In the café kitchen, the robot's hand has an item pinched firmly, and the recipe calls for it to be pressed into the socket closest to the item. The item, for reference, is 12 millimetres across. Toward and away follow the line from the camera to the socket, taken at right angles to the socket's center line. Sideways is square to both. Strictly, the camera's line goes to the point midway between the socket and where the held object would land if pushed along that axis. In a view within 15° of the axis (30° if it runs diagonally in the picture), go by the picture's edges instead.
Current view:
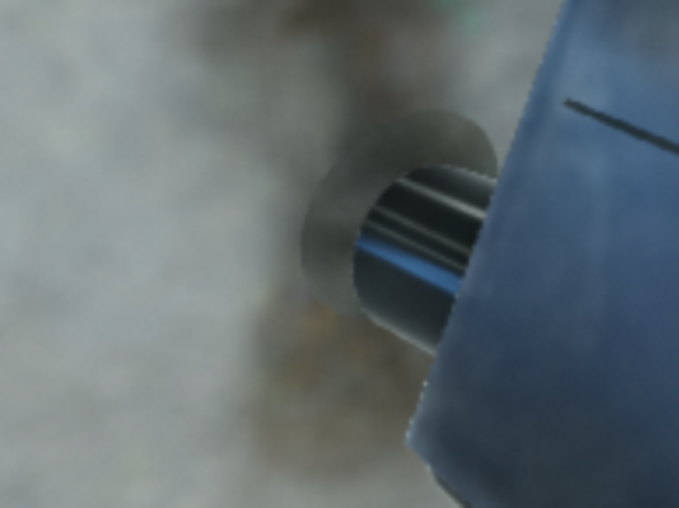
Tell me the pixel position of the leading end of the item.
(417, 248)
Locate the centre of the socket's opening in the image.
(401, 221)
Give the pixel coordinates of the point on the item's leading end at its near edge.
(370, 203)
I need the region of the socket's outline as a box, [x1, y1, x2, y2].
[300, 109, 498, 317]
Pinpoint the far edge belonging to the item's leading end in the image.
(460, 289)
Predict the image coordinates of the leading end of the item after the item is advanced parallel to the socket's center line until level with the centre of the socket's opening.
(395, 226)
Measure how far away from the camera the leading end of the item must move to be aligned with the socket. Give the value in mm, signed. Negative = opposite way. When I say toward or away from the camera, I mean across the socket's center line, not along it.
0.1
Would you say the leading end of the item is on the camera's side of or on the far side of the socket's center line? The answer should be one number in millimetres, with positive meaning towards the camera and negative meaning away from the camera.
0.1
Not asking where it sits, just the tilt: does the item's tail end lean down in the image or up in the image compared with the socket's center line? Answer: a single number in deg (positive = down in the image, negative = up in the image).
-13.4
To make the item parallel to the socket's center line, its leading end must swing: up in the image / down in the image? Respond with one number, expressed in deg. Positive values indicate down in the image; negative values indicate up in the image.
-13.4
